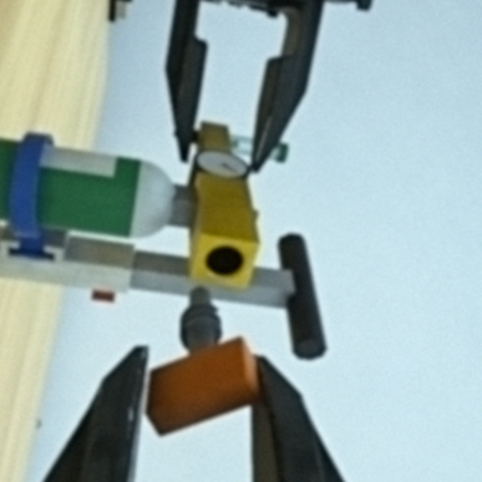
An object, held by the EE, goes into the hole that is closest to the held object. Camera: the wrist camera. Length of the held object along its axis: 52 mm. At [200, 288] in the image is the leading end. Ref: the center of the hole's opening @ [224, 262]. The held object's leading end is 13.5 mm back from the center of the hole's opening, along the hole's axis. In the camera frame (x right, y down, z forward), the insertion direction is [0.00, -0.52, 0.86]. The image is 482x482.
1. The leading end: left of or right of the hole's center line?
Left
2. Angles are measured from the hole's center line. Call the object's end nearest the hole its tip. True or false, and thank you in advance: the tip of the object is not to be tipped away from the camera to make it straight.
True
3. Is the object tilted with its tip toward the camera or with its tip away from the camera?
It's tilted 9° with its tip away from the camera.
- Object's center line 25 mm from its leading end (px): [200, 337]
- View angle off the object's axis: 31°
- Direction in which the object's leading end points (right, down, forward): [0.01, -0.38, 0.93]
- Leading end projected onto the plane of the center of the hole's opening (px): [199, 262]
